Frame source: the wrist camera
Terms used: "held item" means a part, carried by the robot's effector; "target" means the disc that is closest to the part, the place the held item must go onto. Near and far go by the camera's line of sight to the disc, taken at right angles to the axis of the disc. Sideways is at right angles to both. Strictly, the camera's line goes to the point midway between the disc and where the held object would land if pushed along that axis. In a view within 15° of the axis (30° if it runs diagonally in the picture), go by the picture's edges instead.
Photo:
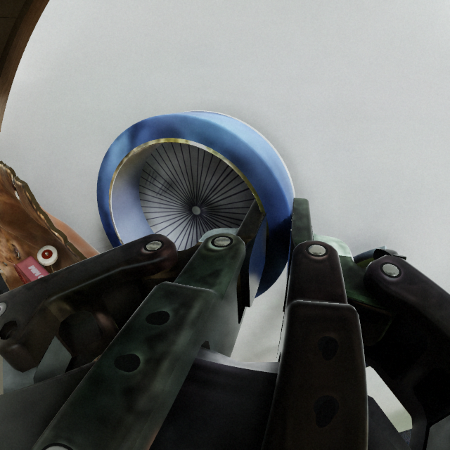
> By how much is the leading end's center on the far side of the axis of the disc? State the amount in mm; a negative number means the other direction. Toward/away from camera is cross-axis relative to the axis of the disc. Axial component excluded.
-5
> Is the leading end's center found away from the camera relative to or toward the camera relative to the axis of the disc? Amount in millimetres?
5 mm toward
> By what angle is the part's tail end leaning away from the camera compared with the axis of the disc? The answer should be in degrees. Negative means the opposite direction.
2.3
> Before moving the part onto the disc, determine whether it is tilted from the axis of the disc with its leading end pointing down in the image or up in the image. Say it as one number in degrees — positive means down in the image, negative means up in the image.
-2.6
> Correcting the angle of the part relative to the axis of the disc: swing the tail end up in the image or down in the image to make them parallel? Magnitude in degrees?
2.6° up
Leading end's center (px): (198, 207)
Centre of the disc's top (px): (195, 210)
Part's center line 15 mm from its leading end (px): (185, 220)
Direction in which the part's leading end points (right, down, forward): [0.29, -0.48, 0.83]
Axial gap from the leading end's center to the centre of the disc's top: 3 mm
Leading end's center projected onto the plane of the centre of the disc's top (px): (201, 204)
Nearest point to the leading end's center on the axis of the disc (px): (193, 213)
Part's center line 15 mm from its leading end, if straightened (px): (185, 218)
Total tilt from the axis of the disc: 3.5°
